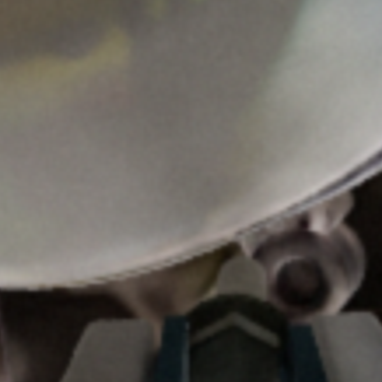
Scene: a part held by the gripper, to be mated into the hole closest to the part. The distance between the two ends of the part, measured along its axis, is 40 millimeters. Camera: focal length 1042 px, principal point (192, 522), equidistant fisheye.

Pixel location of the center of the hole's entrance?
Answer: (295, 281)

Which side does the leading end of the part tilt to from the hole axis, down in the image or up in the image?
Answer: Up

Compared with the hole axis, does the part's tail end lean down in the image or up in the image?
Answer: Down

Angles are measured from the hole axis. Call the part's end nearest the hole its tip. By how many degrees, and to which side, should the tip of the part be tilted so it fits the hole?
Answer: 11° to the right

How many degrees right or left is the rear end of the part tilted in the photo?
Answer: 11° right.

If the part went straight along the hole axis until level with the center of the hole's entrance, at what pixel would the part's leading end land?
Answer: (272, 258)

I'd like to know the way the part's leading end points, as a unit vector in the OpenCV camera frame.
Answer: [0.07, -0.43, 0.90]

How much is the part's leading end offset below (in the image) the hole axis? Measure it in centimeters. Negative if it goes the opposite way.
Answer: -0.32

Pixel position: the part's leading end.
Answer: (242, 278)

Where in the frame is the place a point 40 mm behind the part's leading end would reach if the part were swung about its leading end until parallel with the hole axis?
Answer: (149, 340)

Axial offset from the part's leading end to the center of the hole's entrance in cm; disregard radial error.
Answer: Hard to tell from nearly end-on: roughly 1.80 to 3.40 cm. A look from the side would help.
